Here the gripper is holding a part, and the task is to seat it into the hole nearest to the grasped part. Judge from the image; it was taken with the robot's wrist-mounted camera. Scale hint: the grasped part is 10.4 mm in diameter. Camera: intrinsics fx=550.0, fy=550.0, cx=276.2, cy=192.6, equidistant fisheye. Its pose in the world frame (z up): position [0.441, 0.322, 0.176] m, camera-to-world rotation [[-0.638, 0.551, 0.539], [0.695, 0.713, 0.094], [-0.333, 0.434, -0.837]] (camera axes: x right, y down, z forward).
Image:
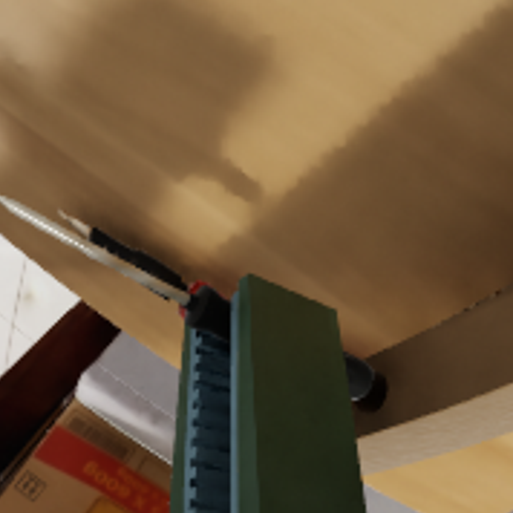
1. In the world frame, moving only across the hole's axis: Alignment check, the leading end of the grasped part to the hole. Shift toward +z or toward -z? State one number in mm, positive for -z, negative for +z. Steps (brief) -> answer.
Move toward the bottom of the picture ≈ 1.7 mm, along [0.54, 0.41, 0.74]
Move further from the camera ≈ -0.3 mm, along [0.84, -0.26, -0.47]
z: 1.7 × 0.74 + -0.3 × -0.47 = 1.4 mm
Answer: -1.4
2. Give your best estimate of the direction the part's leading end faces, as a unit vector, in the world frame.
[-0.01, 0.93, -0.38]
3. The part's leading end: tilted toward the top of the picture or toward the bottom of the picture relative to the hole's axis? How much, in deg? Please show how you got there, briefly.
Leading end at (362,382)
50 mm back along its center line: (186,300)
If it were straight, that would be at (184,326)
The difference has a component of 25.2 px toward the top of the picture
At about 5.07 px/mm, that's 25.2 / 5.07 = 5.0 mm
Its tail end leans asin(5.0 / 50) = 6° that way, so its leading end points toward the bottom of the picture
Answer: 6° down
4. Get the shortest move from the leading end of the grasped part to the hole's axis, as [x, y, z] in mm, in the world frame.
[0.6, 0.8, 1.4]
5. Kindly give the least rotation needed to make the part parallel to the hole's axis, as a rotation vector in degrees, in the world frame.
[-7, 0, -1]
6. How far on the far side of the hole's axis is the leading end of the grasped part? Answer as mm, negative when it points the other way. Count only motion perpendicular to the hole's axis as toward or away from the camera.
+0.3
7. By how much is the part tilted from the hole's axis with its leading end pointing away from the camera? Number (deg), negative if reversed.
-4
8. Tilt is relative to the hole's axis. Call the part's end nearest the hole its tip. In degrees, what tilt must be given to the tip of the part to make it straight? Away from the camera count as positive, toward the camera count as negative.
+4°
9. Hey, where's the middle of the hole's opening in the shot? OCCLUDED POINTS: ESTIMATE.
(370,392)
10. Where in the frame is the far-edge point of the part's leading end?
(350,379)
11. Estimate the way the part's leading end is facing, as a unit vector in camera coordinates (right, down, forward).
[0.78, 0.49, 0.40]
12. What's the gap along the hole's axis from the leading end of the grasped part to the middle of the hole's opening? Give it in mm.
3.3 mm
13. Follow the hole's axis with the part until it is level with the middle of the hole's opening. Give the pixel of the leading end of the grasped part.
(371,385)
